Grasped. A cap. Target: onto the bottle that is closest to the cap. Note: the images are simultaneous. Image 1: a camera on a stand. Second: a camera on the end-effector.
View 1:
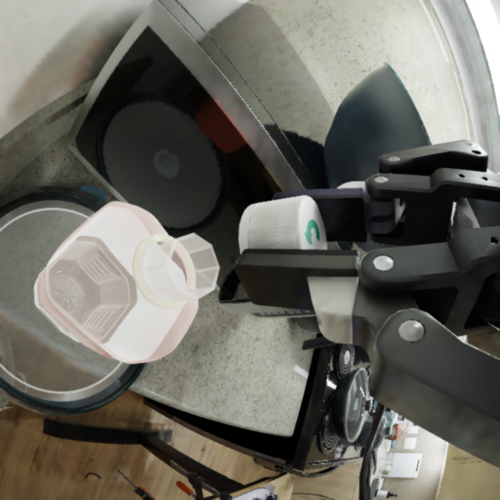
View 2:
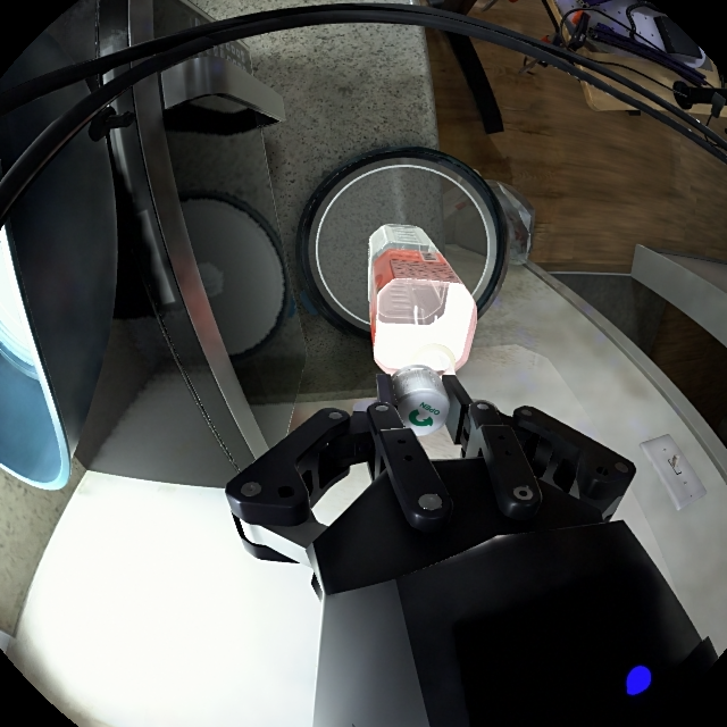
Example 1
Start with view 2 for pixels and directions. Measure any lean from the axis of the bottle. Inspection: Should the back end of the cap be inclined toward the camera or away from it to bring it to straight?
The back end should be inclined 6° away from the camera.

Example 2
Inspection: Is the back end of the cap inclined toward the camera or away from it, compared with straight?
The back end is inclined 6° toward the camera.

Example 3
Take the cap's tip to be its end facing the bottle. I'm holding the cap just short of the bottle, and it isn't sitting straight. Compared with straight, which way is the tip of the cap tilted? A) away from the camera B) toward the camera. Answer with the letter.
A

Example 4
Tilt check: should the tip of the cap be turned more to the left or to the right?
right

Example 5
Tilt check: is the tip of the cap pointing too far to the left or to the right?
left

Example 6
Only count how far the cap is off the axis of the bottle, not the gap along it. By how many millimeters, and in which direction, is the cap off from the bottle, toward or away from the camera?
15 mm toward the camera

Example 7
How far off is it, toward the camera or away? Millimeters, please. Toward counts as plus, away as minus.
+15 mm

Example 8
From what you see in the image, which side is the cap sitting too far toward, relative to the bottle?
The left

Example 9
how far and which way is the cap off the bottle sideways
14 mm left
